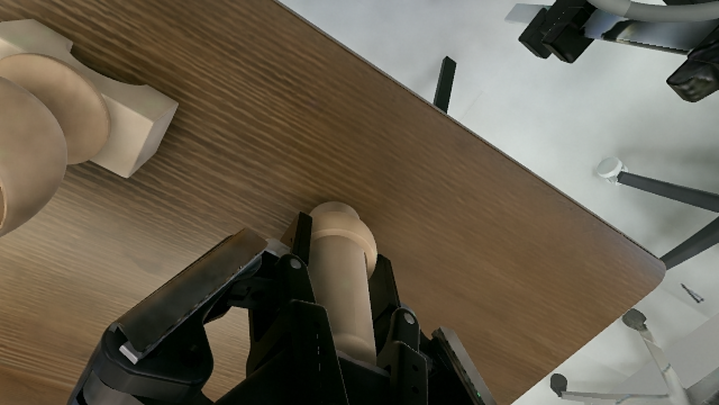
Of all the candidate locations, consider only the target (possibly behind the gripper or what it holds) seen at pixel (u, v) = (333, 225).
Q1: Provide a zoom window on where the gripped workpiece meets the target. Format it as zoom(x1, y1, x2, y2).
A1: zoom(270, 170, 390, 290)
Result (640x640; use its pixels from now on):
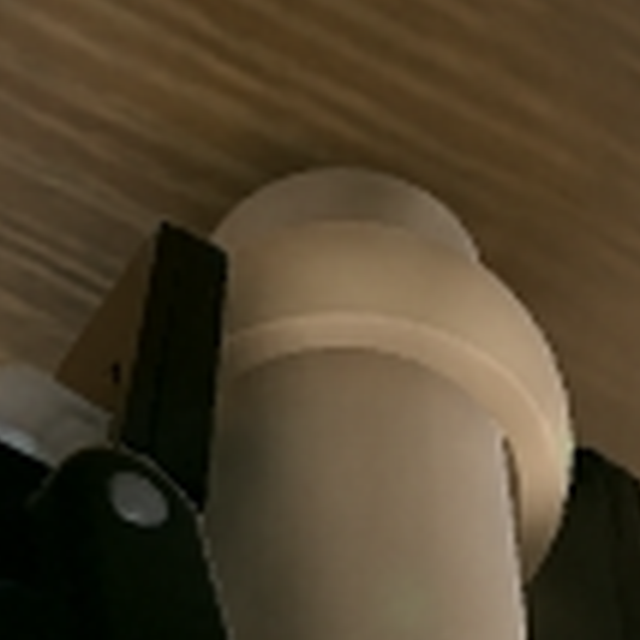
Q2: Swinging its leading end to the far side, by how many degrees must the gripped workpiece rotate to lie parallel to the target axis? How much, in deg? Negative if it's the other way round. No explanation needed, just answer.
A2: 1
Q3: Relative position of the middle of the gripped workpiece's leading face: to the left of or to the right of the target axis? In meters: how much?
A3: 0.000 m
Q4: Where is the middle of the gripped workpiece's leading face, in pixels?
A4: (342, 397)
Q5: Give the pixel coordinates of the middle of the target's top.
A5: (341, 294)
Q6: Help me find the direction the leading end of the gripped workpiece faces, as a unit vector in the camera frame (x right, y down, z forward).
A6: [-0.05, -0.49, 0.87]
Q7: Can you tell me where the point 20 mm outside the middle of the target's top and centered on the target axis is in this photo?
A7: (341, 408)
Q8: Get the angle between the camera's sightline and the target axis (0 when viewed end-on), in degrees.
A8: 32
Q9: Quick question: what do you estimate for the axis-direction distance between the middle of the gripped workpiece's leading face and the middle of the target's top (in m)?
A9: 0.015
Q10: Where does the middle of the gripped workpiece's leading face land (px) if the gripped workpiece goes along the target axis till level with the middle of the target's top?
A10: (341, 309)
